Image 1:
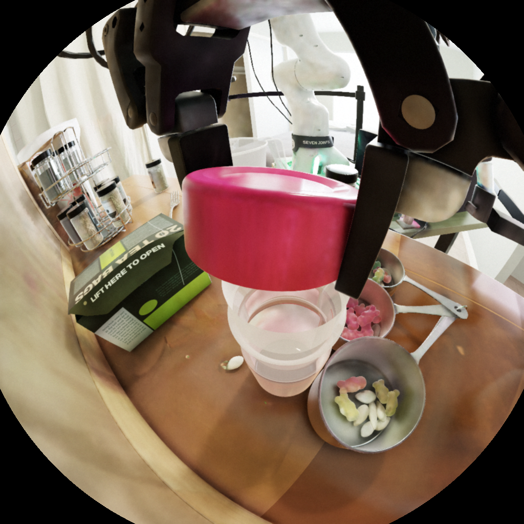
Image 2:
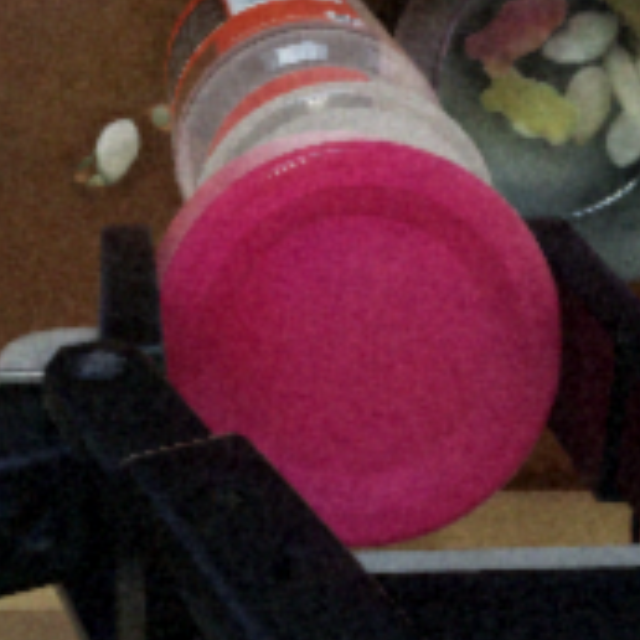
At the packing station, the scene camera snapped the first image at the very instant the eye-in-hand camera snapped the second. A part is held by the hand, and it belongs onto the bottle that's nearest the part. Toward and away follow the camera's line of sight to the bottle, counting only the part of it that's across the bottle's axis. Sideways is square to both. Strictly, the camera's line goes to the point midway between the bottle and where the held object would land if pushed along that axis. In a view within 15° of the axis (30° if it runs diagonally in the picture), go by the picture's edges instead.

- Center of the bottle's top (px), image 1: (287, 301)
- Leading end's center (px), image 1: (269, 237)
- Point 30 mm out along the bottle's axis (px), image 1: (287, 245)
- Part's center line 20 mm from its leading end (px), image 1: (276, 175)
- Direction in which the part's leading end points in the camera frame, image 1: [-0.08, 0.84, 0.53]
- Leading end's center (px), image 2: (332, 317)
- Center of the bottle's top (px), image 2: (345, 238)
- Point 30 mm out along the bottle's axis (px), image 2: (382, 325)
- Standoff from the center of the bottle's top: 30 mm
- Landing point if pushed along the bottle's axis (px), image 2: (303, 233)
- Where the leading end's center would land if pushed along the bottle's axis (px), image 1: (274, 292)

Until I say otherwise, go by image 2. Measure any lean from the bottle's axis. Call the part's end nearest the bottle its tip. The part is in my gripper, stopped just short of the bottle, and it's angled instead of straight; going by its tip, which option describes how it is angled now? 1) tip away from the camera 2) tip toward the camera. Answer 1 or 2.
1

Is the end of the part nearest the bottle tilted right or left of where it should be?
left

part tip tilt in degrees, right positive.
-7

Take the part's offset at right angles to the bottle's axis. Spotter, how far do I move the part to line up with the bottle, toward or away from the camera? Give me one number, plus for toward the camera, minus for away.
-3 mm

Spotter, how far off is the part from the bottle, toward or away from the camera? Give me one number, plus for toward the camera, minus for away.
+3 mm

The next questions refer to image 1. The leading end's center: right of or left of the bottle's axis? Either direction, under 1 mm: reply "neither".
Left

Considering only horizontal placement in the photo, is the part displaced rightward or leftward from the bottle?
It's displaced leftward.
